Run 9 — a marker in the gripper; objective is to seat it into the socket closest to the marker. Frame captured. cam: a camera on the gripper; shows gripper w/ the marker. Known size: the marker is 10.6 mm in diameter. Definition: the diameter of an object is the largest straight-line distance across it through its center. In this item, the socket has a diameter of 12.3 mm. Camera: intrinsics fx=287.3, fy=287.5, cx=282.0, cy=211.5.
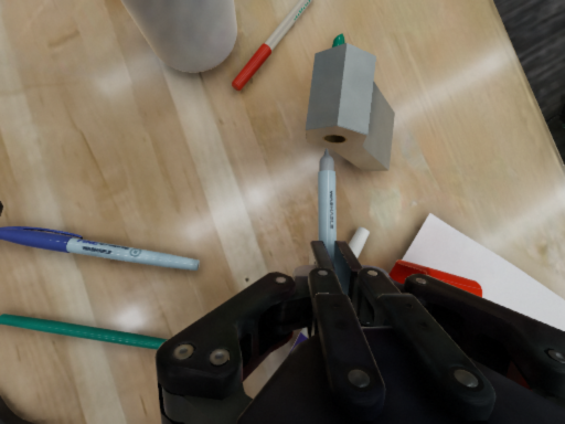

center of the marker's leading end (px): [326, 148]
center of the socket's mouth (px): [334, 139]
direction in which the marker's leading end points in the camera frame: [0.01, -0.99, 0.12]
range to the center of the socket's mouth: 17.5 cm
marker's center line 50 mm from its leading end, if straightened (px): [316, 230]
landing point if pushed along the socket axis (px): [327, 142]
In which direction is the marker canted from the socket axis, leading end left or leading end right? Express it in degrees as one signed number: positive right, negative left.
-7
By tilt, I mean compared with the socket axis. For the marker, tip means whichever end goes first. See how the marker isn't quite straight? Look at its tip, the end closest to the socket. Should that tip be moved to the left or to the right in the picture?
Right
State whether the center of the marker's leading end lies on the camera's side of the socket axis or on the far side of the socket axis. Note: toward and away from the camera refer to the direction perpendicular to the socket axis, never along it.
far side
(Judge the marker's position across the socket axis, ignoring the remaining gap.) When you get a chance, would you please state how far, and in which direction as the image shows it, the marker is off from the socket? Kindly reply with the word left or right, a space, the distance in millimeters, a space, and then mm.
left 4.3 mm
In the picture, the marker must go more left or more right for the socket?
More right
